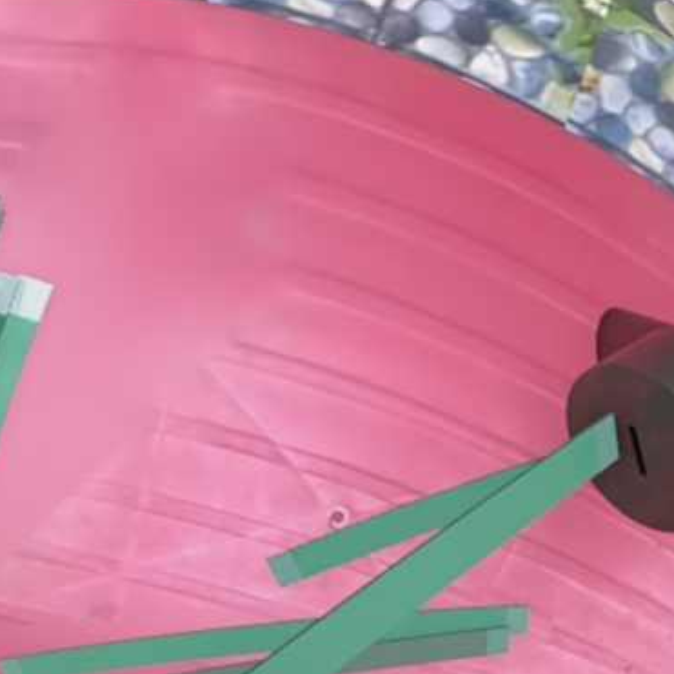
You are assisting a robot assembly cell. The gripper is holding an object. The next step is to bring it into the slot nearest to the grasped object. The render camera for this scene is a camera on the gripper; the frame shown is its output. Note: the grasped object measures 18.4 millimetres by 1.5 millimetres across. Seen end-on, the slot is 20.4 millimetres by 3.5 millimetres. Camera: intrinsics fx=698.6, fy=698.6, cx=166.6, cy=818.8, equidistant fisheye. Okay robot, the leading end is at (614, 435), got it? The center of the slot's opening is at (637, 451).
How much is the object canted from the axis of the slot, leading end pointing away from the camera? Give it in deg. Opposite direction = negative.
1
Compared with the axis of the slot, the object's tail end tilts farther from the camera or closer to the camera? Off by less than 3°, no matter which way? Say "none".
none
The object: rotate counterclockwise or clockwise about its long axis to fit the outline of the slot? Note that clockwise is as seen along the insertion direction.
Counterclockwise
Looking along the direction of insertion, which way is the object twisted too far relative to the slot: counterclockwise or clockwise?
clockwise
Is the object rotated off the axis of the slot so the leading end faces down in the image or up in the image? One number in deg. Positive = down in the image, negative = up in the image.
0
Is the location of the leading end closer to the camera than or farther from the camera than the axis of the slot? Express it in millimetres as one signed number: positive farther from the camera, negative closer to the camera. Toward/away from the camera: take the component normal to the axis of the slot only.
-2.6
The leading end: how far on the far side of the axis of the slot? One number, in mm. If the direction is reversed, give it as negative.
-2.6
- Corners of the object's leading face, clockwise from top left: (609, 412), (612, 413), (618, 458), (615, 457)
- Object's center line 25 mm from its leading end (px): (577, 462)
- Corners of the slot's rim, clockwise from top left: (627, 425), (635, 426), (647, 476), (640, 475)
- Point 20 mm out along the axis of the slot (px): (609, 472)
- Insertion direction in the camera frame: [0.79, -0.61, -0.03]
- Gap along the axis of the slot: 8.4 mm
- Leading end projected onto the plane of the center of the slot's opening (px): (625, 427)
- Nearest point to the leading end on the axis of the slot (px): (626, 459)
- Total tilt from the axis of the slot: 1°
